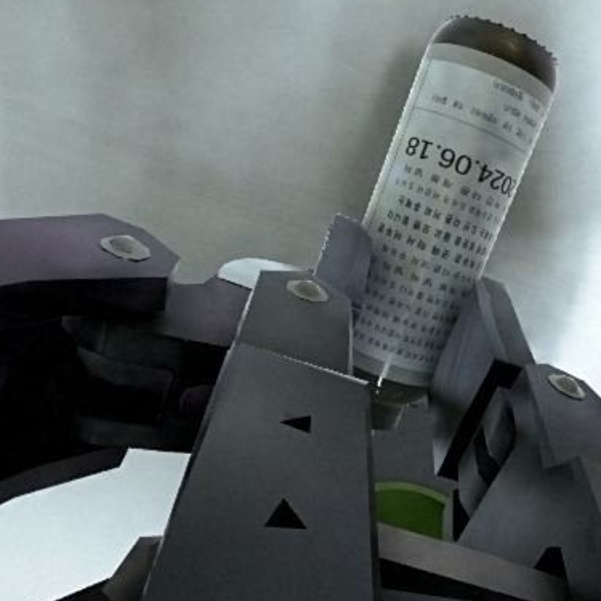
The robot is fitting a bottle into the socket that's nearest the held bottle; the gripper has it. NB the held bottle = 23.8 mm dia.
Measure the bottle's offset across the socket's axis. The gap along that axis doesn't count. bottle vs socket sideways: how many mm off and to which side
17 mm, left
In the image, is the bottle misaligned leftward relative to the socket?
Yes
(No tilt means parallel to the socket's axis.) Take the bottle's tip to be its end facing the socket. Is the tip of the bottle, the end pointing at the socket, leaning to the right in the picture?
No
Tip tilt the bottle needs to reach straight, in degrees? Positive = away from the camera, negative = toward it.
+8°
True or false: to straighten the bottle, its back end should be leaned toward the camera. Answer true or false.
true
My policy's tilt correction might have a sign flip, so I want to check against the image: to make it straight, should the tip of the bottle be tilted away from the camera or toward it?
The tip should be tilted away from the camera.
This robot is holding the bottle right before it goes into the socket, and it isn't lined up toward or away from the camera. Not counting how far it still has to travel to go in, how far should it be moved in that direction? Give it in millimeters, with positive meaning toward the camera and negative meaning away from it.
+2 mm
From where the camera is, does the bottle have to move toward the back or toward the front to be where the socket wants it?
front
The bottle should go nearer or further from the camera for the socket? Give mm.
Nearer, 2 mm.
